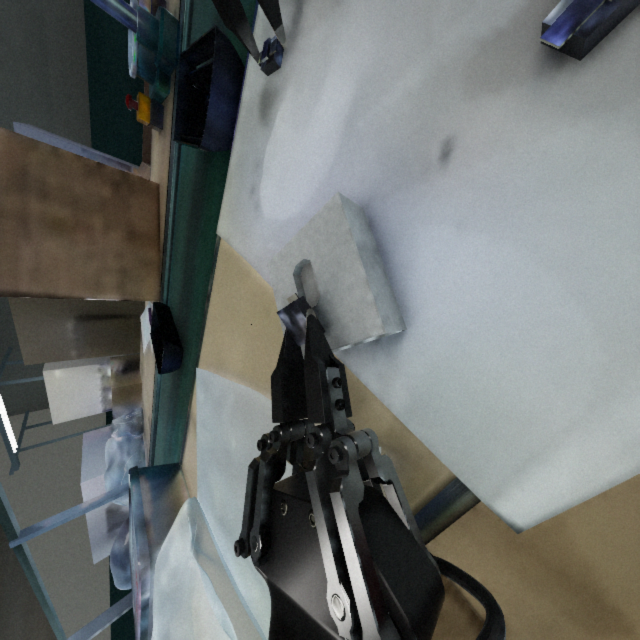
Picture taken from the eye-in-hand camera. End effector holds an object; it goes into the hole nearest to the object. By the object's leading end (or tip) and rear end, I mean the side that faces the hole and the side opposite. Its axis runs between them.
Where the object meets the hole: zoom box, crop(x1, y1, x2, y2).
crop(240, 250, 430, 440)
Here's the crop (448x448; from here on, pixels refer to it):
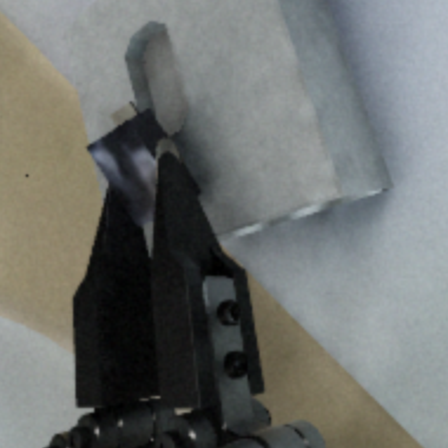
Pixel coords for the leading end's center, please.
[159, 157]
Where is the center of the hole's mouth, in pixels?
[154, 81]
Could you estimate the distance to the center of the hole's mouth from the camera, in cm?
14.7 cm
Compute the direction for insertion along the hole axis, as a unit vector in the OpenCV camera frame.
[0.69, -0.03, 0.72]
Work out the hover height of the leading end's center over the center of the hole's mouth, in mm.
6 mm
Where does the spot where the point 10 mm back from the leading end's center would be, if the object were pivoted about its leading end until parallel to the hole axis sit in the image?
[131, 157]
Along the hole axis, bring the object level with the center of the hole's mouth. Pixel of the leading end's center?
[176, 156]
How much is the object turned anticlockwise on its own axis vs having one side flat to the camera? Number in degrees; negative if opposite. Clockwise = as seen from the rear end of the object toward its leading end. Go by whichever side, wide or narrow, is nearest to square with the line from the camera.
-7
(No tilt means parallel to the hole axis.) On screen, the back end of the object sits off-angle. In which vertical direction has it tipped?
Down
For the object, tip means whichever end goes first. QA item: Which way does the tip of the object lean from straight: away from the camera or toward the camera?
The tip leans 13° away from the camera.
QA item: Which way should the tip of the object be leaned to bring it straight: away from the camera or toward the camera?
The tip should be leaned 13° toward the camera.
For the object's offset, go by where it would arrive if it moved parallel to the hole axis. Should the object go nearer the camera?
No
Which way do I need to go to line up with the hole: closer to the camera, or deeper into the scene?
Deeper into the scene.
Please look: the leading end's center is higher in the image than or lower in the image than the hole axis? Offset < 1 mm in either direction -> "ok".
lower
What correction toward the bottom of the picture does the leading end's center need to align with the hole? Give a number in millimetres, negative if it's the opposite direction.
-22
